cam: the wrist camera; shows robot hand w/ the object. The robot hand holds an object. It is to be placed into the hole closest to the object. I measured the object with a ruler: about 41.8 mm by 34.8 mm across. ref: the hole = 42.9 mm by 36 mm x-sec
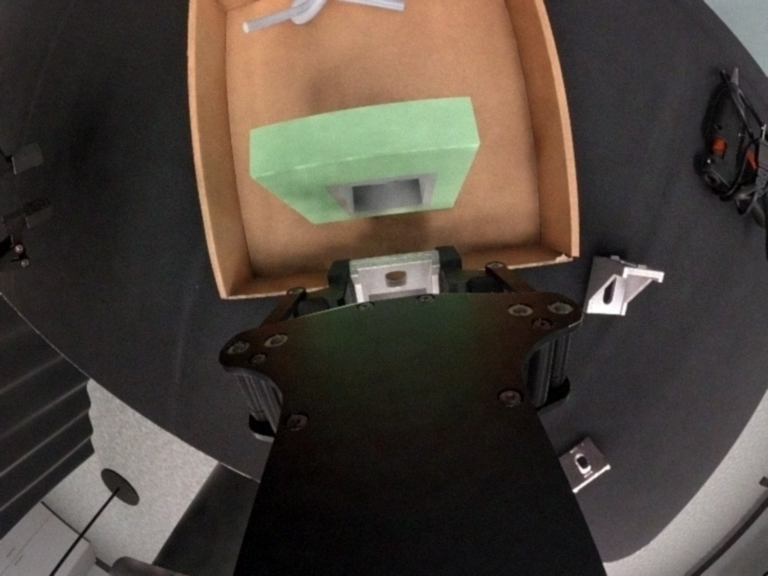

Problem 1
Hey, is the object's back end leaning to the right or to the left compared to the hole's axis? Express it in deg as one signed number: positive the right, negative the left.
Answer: 0.8

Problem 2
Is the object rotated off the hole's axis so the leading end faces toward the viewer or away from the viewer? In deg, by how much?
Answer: 15.4° away

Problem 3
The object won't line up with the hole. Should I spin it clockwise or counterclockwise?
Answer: Spin it 2.3° counterclockwise.

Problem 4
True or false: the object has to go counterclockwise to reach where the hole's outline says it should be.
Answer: True.

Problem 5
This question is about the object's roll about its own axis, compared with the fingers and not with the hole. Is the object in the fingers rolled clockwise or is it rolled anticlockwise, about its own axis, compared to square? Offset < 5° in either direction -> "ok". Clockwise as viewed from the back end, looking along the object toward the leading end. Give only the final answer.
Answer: ok
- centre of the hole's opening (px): [385, 197]
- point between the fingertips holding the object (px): [395, 275]
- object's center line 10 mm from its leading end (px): [397, 290]
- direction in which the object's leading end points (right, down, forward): [-0.11, -0.95, 0.30]
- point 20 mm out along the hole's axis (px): [390, 240]
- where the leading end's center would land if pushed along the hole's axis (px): [386, 197]
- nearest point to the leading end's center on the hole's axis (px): [393, 268]
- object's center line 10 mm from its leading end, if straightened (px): [397, 291]
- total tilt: 15.4°
